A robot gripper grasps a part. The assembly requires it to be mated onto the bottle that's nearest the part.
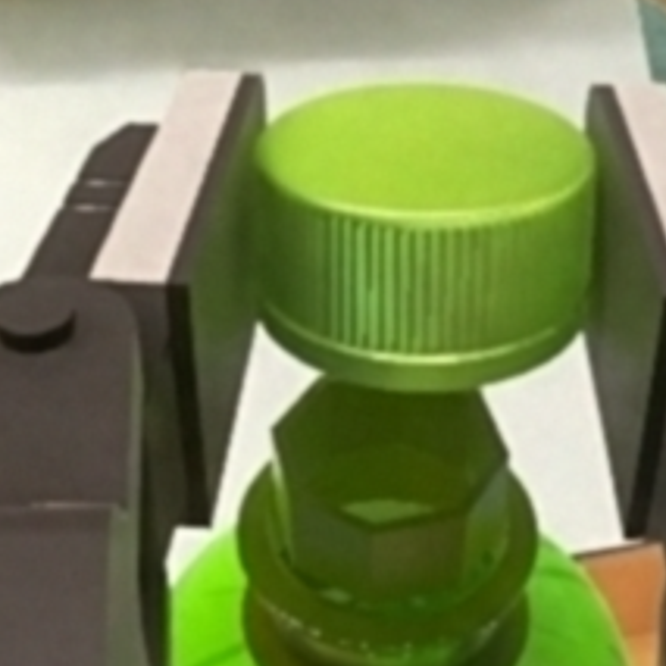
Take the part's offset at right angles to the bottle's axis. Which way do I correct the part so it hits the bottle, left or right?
left

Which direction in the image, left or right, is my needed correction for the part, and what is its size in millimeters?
Left, 2.6 mm

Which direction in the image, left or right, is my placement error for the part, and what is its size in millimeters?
Right, 2.6 mm

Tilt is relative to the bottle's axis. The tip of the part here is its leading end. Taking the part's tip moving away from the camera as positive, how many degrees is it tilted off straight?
-10°

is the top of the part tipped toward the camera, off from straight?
no

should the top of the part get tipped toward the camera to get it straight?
yes

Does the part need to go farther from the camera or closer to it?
Farther from the camera, by 1.6 mm.

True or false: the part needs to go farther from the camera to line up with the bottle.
True

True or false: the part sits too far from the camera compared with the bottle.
False
